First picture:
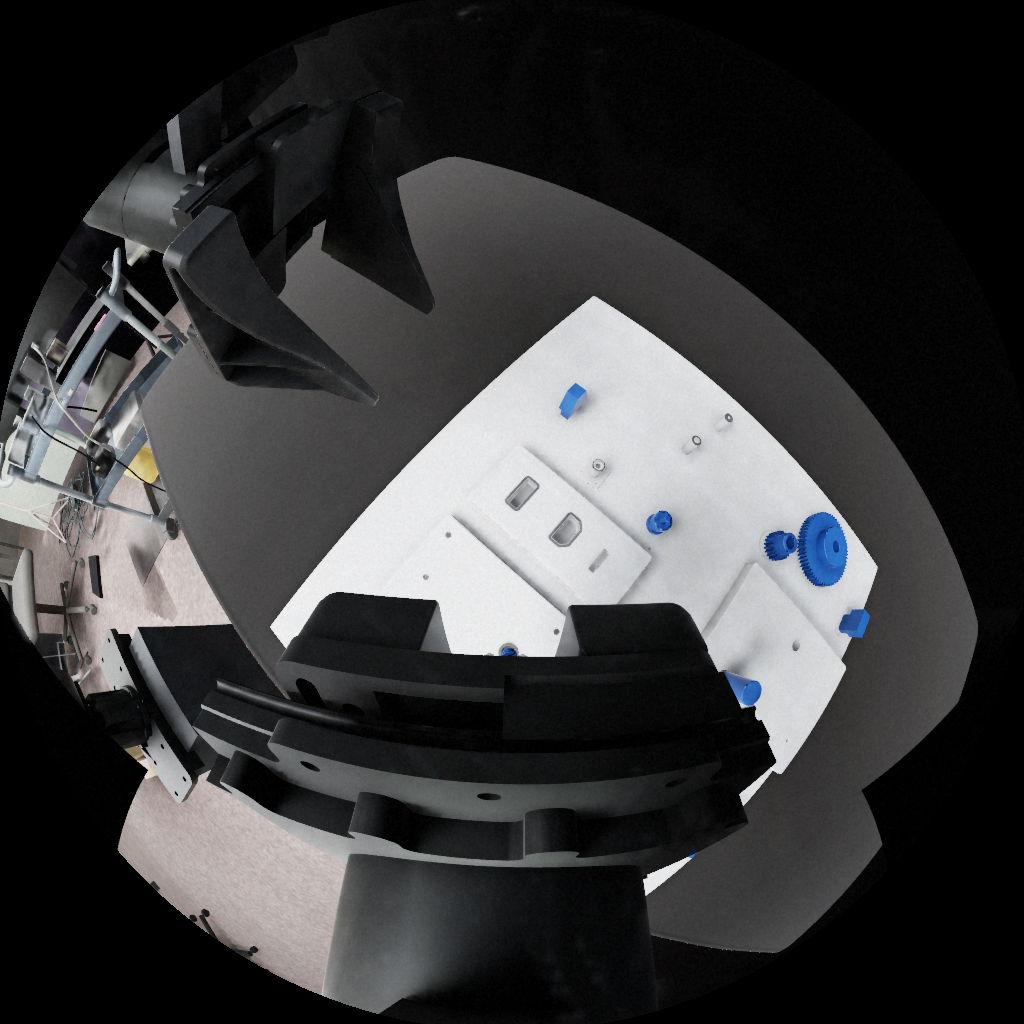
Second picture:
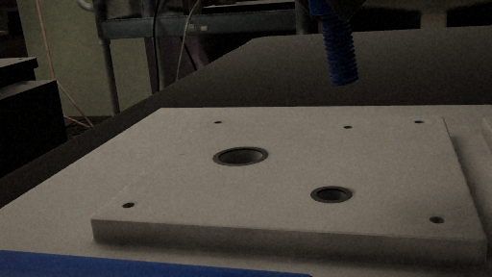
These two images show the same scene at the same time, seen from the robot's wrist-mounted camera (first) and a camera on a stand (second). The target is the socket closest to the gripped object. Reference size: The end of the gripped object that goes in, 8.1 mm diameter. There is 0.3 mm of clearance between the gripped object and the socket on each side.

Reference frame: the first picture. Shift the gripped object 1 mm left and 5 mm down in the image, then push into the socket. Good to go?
No. Swing the gripped object's tail end 3 degrees right and 7 degrees up in the image, pivoting on its leading end. Then make that move, and push it straight in.
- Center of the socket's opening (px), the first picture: (508, 652)
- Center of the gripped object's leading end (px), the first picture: (509, 654)
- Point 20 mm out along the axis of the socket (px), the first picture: (507, 658)
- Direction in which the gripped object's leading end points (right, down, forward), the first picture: [0.06, 0.09, 0.99]
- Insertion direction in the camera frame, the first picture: [0.01, 0.21, 0.98]
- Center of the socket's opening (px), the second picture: (331, 194)
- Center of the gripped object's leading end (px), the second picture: (344, 81)
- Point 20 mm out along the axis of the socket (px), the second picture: (329, 131)
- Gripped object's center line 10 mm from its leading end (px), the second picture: (339, 47)
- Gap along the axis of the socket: 34 mm
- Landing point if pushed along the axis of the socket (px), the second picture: (346, 191)
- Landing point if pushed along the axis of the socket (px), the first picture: (510, 644)

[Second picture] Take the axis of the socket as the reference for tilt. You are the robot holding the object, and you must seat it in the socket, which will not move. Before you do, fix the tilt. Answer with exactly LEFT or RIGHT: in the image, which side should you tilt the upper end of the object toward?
RIGHT

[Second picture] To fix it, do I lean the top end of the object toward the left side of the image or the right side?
Right side

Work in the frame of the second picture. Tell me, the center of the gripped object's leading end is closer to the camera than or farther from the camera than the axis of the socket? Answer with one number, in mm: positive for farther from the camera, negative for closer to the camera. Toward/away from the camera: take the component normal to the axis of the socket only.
2

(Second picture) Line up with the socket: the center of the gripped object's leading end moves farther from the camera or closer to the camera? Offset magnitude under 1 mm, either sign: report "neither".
Closer
